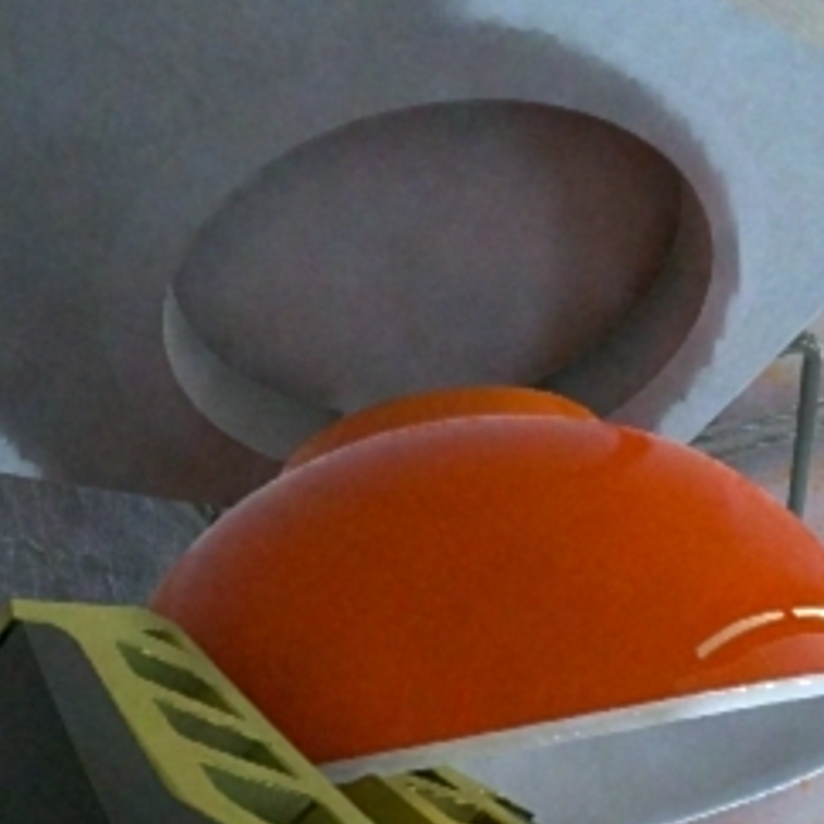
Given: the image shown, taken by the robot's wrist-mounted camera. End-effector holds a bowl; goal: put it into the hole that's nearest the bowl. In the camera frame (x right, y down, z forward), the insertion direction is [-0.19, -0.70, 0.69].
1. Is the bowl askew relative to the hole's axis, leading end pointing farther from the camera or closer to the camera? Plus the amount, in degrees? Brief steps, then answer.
If it were straight, the bowl would be seen about 59° from end-on
It's seen about 62° from end-on
Its rear end leans 62 - 59 = 3° farther from the camera, so its leading end points closer to the camera
Answer: 3° closer

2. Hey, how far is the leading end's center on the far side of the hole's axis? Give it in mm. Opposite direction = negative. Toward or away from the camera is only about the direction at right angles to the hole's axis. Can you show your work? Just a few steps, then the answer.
Leading end at x=444, y=476, hole at x=447, y=327
Gap along the axis ≈ 12.9 mm
Pushed straight in, it lands at x=431, y=412
Its miss has a component of 79.5 px farther from the camera
Scale that way ≈ 3.76 px/mm
Offset = 79.5 / 3.76 = 21.1 mm
Answer: +21.1

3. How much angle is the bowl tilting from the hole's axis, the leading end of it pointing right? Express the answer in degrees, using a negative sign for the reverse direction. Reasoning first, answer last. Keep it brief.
Leading end at x=444, y=476
50 mm back along its center line: x=501, y=781
If it were straight, that would be at x=506, y=776
The difference has a component of 6.5 px left
At about 7.29 px/mm, that's 6.5 / 7.29 = 0.9 mm
Its rear end leans asin(0.9 / 50) = 1° that way, so its leading end points right
Answer: +1
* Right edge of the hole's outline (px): x=712, y=271
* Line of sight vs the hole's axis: 50°
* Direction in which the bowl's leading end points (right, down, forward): [-0.17, -0.74, 0.65]
